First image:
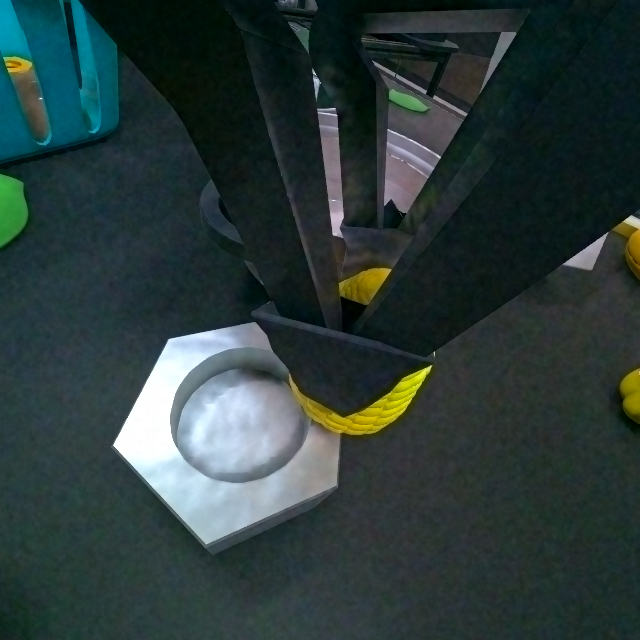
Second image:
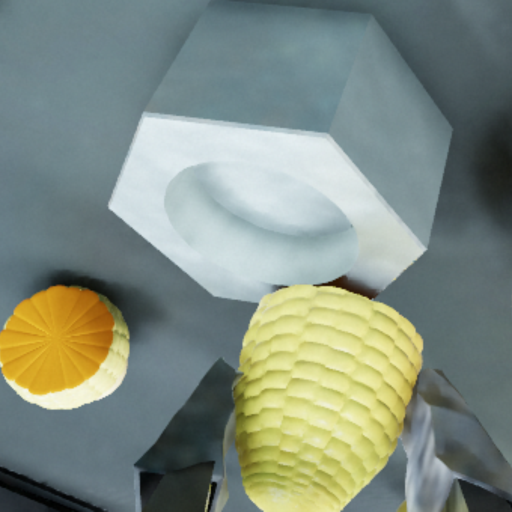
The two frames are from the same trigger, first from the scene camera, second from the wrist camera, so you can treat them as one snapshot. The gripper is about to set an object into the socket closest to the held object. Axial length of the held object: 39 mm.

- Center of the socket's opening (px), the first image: [245, 405]
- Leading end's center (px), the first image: [347, 375]
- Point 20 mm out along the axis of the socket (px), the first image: [247, 370]
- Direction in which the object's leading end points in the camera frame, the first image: [-0.22, 0.61, 0.76]
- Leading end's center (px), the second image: [339, 331]
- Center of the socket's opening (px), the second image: [261, 229]
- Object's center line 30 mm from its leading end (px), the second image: [301, 468]
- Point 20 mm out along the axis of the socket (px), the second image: [226, 317]
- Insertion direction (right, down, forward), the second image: [0.19, -0.74, 0.64]
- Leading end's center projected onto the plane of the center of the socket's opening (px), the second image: [344, 316]
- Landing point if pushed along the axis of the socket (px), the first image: [344, 381]

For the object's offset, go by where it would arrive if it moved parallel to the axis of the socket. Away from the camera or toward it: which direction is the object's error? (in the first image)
Away from the camera.

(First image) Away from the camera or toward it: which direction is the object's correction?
Toward the camera.

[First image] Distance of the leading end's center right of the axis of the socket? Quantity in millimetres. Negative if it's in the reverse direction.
25.1

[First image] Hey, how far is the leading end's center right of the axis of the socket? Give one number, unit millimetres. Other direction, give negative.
25.1

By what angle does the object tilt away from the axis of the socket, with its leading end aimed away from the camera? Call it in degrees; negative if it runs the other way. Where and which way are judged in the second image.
0
